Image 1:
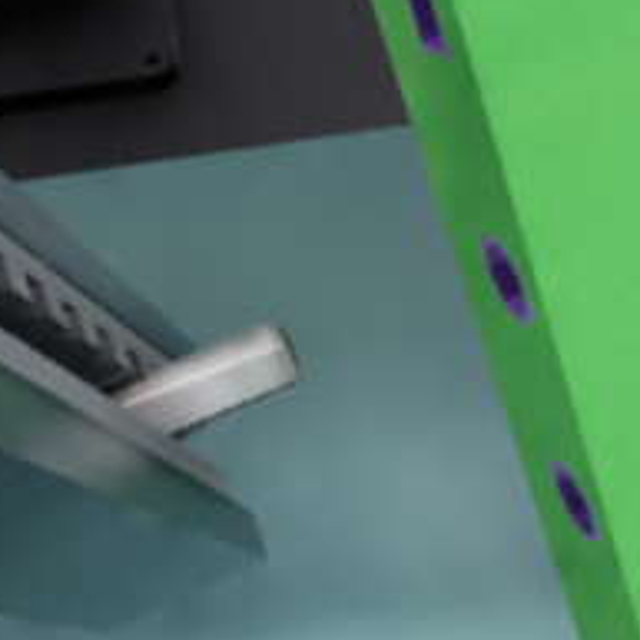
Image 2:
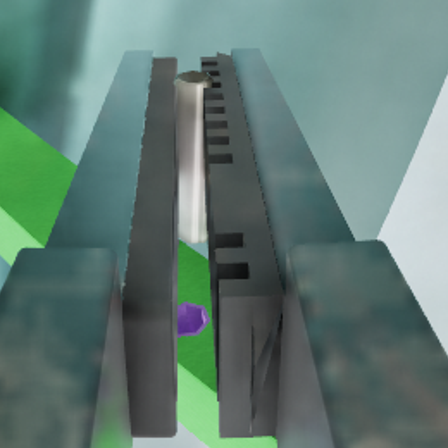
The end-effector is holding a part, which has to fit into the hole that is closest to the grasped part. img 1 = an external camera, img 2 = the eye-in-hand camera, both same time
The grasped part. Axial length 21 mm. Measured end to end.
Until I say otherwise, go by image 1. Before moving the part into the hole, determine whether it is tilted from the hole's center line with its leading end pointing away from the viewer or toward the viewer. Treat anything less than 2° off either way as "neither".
Toward
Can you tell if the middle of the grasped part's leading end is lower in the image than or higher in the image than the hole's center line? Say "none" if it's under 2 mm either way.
none
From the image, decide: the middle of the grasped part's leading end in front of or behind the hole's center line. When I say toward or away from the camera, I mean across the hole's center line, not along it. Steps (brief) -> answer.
Image 1: leading end at [290, 350], hole at [506, 280]
Image 2: leading end at [195, 235], hole at [186, 319]
Let g be the gap along the axis, d the offset away from image 1's camera, and s the offset downward in image 1
s ≈ -1.6 mm
In image 1 it looks 13.5 mm out along the axis: 0.97 g + 0.26 d = 13.5
In image 2 it looks 2.9 mm across the axis (right is positive): 0.51 d - 0.86 s = 2.9
Solving: g = 13.1 mm, d = 3.0 mm
So: Behind
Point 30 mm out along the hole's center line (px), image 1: [37, 494]
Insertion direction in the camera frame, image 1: [0.90, -0.41, 0.14]
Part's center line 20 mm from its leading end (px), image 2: [193, 85]
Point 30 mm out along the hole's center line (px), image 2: [154, 138]
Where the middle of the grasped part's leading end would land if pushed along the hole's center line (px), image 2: [206, 305]
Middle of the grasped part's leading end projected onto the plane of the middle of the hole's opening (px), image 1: [483, 263]
